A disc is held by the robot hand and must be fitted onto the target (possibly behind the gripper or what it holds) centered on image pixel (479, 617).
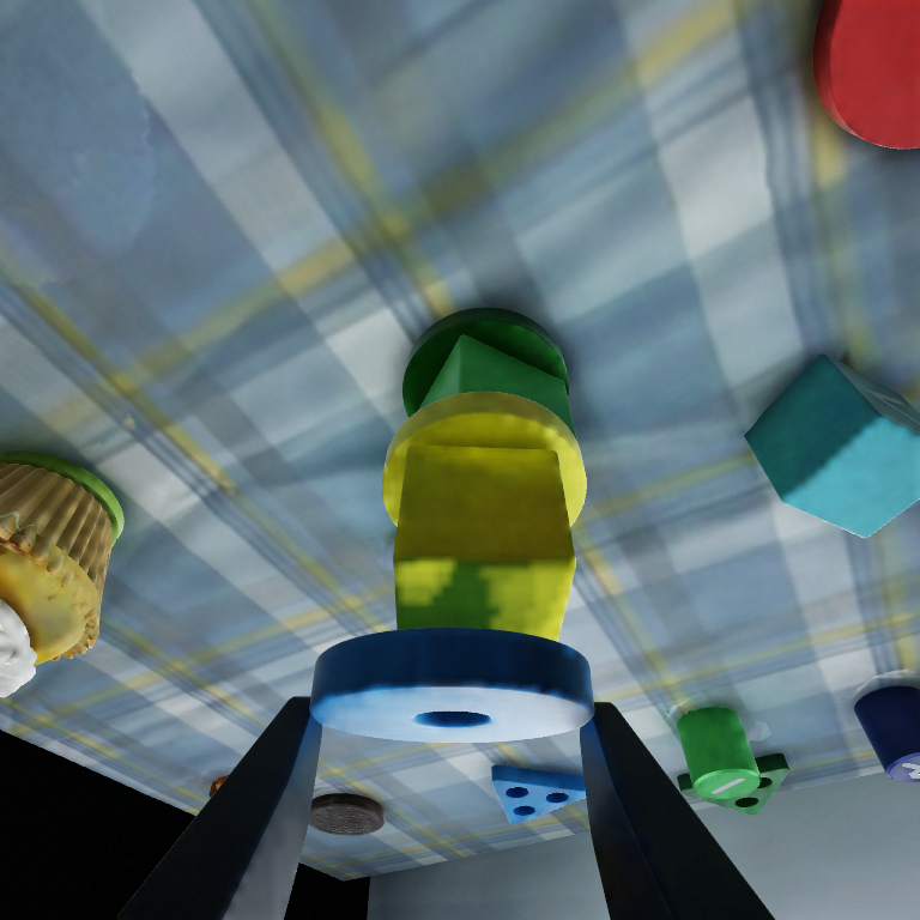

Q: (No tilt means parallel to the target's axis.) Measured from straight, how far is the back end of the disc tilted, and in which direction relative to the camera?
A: 17.1°, away from the camera
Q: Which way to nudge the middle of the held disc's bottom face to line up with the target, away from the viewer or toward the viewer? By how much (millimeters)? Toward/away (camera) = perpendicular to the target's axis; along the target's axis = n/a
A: 0 mm
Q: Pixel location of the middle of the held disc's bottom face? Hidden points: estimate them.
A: [452, 669]
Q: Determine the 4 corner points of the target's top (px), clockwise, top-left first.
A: [391, 557], [579, 564], [553, 668], [395, 662]
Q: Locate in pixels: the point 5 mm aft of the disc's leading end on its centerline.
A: [452, 701]
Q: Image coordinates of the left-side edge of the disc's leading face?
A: [318, 669]
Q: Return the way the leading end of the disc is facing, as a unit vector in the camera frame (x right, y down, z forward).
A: [0.01, -0.83, 0.55]
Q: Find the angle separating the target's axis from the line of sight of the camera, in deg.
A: 53.9
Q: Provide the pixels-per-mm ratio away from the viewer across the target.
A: 3.5
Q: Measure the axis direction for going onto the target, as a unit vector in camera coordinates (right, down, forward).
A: [0.01, -0.63, 0.77]
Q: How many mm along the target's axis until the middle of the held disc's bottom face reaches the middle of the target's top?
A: 10 mm
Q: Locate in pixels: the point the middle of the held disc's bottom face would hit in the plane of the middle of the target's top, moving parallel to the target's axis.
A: [453, 617]
